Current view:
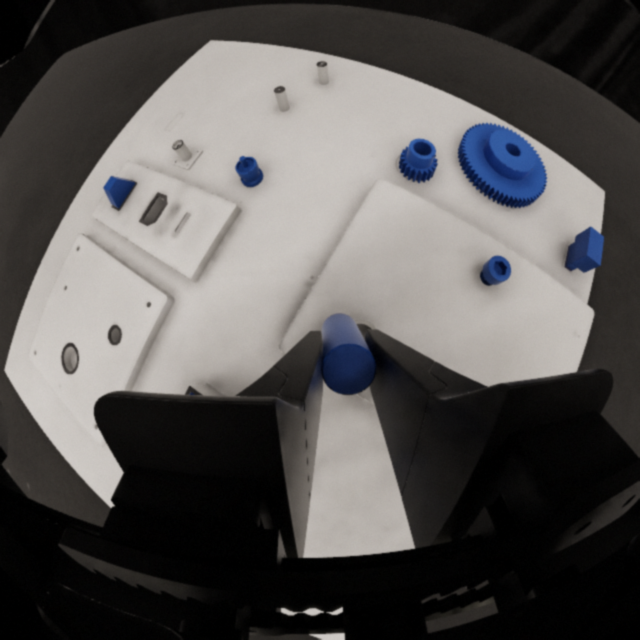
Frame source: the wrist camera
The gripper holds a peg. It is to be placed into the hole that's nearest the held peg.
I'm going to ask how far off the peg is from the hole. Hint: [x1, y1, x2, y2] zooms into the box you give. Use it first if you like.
[270, 230, 440, 400]
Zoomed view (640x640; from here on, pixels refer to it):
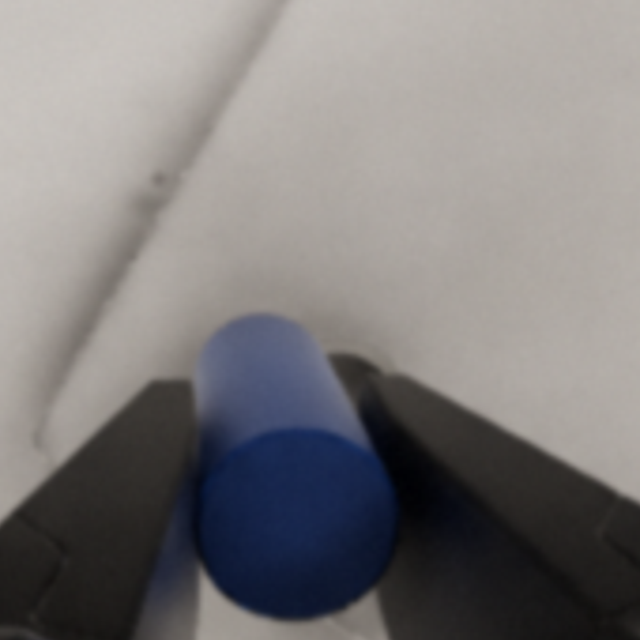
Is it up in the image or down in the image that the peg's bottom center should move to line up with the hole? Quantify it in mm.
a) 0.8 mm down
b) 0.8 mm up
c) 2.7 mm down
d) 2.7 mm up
c
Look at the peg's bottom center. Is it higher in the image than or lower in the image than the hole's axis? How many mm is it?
Higher, 2.7 mm
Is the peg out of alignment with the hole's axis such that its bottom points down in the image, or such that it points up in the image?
Up
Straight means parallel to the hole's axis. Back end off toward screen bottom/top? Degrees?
Toward screen bottom, 20°
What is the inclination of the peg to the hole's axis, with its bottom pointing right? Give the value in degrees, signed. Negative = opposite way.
-5
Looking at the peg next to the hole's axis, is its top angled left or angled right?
Right
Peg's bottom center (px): [261, 379]
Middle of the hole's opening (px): [340, 406]
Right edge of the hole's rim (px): [408, 405]
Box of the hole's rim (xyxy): [272, 339, 408, 474]
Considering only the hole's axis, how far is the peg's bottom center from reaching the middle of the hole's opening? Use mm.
Can't tell exactly from nearly end-on: probably 5 to 20 mm. A side view would help.
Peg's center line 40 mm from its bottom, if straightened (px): [246, 330]
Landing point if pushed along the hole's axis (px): [263, 385]
